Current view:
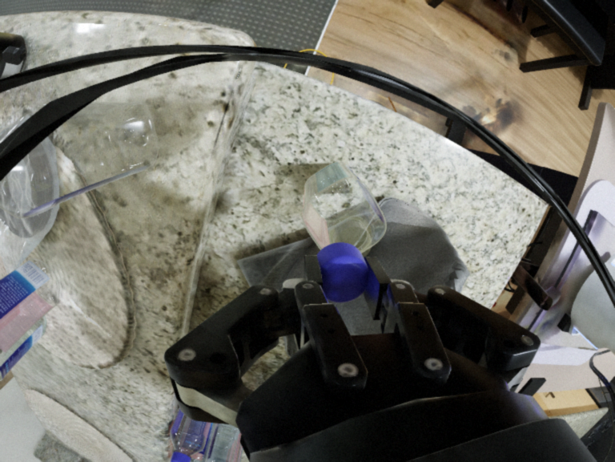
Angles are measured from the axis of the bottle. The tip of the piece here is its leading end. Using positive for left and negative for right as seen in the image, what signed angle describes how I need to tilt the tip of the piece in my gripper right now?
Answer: -3.7°
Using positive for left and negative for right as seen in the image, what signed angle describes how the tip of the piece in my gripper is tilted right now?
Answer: 3.7°
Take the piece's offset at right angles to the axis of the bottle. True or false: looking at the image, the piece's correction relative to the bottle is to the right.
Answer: True
